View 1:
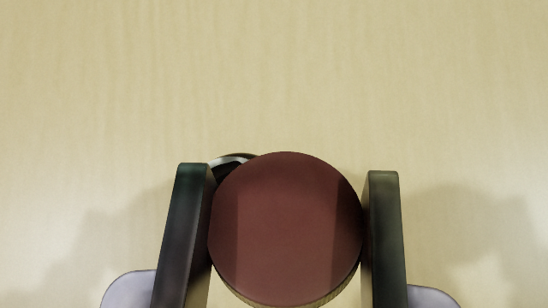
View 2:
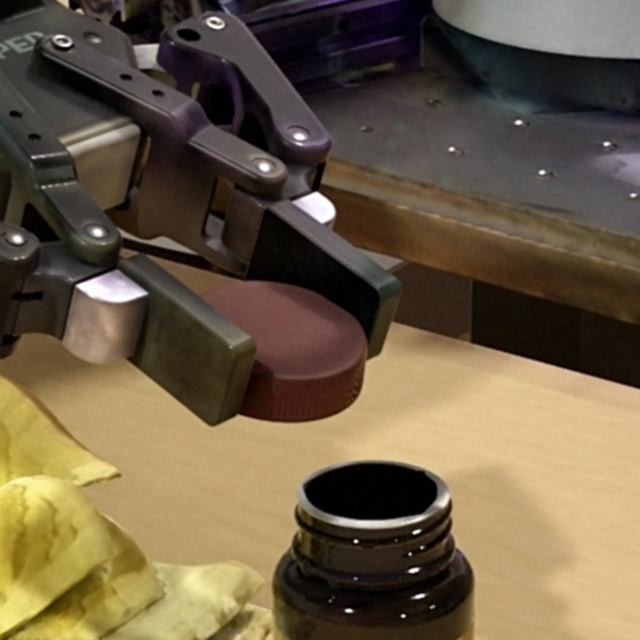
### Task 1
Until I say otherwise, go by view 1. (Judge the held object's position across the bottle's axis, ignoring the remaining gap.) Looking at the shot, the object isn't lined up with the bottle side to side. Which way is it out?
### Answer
Right

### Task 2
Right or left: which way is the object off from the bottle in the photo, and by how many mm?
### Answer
Right, 22.3 mm

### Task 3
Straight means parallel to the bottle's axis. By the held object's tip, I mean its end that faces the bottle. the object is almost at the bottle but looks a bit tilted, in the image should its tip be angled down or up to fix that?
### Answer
its tip should be angled up.

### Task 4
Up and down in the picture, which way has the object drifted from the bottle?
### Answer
Down
